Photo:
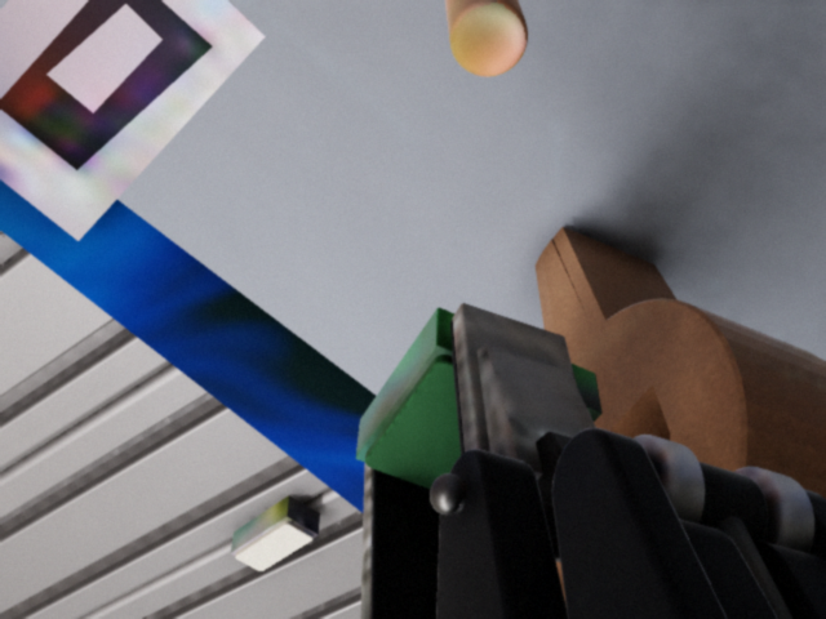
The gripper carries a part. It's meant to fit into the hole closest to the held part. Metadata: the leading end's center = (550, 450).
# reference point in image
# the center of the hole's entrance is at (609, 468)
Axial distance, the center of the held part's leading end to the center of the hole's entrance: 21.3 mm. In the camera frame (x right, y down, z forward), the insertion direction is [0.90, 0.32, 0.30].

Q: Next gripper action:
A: Tilt the part's back end 3.5° down in the image and 2.4° closer to the camera, pivoting on its leading end. Turn it 2.3° counterclockwise, as seen from its back end. Shift the part 0.0122 m farther from the camera. Then guide it straight in.
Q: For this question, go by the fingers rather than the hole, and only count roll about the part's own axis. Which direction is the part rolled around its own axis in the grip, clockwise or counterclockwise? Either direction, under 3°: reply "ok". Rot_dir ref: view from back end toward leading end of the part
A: ok
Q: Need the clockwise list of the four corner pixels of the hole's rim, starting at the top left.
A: (652, 384), (674, 443), (569, 549), (556, 489)
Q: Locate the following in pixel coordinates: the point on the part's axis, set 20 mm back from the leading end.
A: (454, 412)
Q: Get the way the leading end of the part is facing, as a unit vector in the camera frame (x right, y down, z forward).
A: [0.89, 0.37, 0.26]
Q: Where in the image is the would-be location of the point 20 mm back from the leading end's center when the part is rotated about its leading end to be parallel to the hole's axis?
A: (453, 419)
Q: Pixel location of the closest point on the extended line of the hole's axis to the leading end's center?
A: (520, 440)
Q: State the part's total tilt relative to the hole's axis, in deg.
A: 4.2
